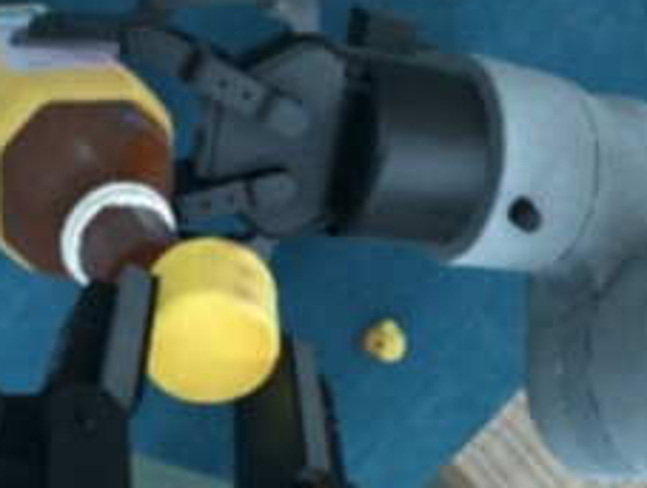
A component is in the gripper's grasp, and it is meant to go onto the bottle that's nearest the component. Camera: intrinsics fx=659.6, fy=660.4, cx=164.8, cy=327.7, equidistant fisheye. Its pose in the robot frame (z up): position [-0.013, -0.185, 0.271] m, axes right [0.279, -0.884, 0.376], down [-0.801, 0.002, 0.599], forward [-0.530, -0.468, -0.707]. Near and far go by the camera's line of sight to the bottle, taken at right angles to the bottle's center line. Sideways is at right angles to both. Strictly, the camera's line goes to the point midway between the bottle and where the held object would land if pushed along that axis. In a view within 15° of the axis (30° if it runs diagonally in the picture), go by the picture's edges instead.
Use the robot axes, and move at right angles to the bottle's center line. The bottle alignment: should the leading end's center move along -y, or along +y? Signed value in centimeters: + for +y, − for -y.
0.86
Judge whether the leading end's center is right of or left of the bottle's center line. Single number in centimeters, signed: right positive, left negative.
0.93
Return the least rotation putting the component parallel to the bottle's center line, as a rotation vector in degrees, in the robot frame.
[25, 7, 0]
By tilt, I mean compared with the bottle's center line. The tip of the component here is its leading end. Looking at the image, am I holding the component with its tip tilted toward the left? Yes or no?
No
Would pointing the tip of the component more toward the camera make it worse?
No
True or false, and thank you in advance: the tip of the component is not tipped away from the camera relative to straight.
False
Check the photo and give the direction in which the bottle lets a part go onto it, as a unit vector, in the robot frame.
[0.00, 0.00, -1.00]
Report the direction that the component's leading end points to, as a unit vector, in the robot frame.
[0.11, -0.43, -0.90]
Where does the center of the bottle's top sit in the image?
(147, 281)
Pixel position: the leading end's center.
(207, 295)
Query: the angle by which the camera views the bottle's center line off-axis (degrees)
41
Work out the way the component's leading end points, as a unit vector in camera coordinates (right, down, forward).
[0.07, -0.63, 0.78]
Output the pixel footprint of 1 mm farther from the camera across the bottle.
3.3
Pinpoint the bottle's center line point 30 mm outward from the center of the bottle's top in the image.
(201, 363)
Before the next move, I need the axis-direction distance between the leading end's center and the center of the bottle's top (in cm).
1.22
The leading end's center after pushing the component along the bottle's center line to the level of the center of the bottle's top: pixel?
(185, 265)
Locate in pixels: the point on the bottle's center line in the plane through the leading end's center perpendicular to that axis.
(167, 311)
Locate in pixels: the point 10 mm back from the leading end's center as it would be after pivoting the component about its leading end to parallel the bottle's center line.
(227, 322)
